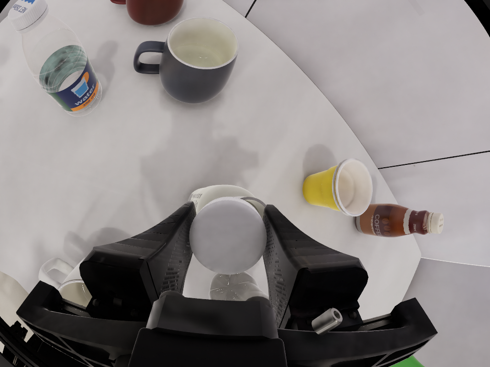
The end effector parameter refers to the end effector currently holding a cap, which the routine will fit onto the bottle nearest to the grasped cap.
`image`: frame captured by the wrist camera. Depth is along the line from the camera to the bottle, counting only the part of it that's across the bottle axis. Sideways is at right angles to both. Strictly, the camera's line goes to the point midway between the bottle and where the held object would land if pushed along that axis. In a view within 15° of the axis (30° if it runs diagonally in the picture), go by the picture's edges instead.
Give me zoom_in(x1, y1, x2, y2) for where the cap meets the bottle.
zoom_in(150, 150, 310, 310)
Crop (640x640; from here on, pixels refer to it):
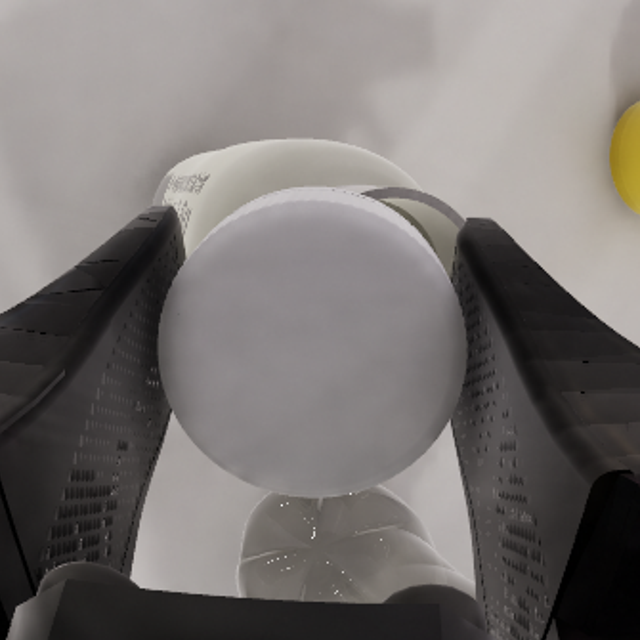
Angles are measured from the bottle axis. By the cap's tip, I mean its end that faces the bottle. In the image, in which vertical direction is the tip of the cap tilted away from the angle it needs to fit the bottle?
Up
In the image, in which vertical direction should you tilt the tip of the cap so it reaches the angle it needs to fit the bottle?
Down
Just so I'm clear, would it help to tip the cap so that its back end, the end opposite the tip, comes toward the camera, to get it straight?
No
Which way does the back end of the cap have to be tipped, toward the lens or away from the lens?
Away from the lens
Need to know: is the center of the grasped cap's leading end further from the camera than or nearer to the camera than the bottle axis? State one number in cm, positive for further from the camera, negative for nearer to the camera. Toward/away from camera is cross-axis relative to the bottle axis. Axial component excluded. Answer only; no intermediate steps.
-1.3
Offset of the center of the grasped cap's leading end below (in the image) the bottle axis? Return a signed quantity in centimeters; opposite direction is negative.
0.9
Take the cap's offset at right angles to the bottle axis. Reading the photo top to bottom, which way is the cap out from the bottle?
Toward the bottom
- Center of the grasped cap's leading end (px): [315, 324]
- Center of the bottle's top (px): [394, 294]
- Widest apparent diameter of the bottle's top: 213 px
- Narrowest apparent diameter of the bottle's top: 196 px
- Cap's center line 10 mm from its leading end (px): [313, 342]
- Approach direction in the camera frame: [-0.35, 0.06, 0.93]
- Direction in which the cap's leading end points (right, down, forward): [-0.05, -0.01, 1.00]
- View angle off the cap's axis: 13.7 degrees
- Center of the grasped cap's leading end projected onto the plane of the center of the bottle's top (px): [299, 315]
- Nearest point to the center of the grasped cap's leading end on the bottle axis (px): [416, 300]
